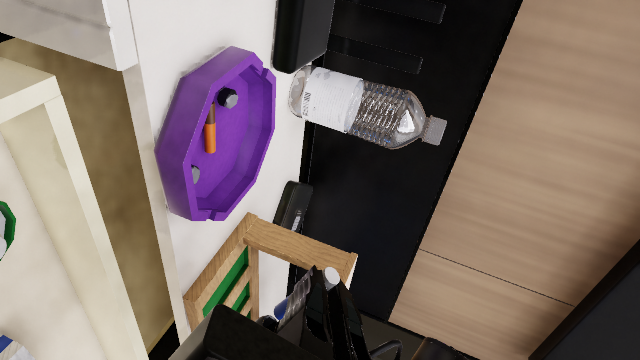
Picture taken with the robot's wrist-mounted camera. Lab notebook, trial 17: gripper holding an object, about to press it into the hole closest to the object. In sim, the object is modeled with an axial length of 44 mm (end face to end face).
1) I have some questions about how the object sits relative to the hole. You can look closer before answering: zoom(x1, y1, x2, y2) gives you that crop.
zoom(220, 260, 320, 360)
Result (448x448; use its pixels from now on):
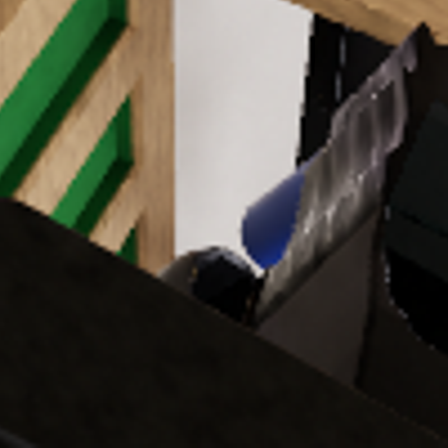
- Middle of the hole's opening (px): (229, 296)
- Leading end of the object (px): (268, 239)
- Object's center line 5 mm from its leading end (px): (292, 221)
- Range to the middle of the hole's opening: 22.6 cm
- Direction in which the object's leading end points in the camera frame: [-0.60, 0.58, 0.56]
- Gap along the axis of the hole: 10.0 mm
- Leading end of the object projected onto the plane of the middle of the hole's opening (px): (213, 277)

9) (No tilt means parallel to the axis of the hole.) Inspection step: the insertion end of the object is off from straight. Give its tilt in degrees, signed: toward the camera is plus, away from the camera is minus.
-9°

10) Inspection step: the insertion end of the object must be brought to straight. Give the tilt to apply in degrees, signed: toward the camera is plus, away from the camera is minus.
9°

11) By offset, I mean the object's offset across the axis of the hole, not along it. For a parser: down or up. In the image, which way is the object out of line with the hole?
up

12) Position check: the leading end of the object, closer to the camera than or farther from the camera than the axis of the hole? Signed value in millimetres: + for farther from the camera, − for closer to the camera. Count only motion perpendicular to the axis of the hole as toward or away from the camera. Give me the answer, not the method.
-0.6
